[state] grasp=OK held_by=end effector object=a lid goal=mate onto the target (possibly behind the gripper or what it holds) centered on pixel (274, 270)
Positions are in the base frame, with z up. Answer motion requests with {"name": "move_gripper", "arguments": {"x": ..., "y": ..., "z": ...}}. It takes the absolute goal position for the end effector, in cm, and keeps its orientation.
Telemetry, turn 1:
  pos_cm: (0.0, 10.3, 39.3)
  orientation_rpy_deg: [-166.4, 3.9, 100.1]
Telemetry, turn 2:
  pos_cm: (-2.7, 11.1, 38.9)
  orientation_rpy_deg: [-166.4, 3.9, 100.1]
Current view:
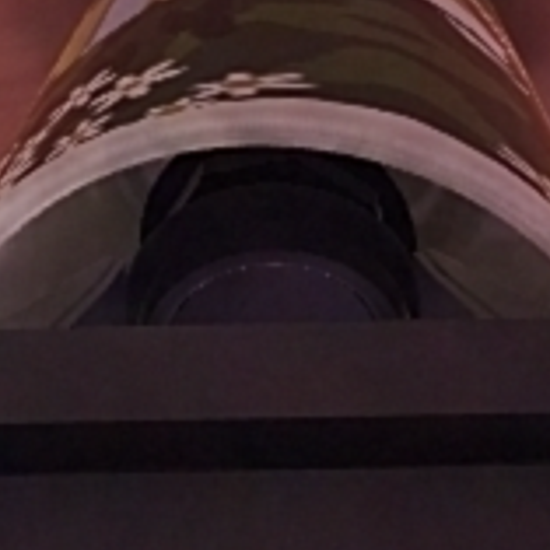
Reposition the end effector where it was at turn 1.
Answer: {"name": "move_gripper", "arguments": {"x": 0.0, "y": 10.3, "z": 39.3}}
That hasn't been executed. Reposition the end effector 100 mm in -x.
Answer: {"name": "move_gripper", "arguments": {"x": -12.7, "y": 11.1, "z": 38.9}}
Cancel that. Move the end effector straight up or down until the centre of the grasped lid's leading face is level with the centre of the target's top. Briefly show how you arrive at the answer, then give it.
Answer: Now at (-2.7, 11.1, 38.9)
Move by (0.0, 0.0, -0.5)
x: -2.7 + 0.0 = -2.7
y: 11.1 + 0.0 = 11.1
z: 38.9 - 0.5 = 38.4
Answer: {"name": "move_gripper", "arguments": {"x": -2.7, "y": 11.1, "z": 38.4}}
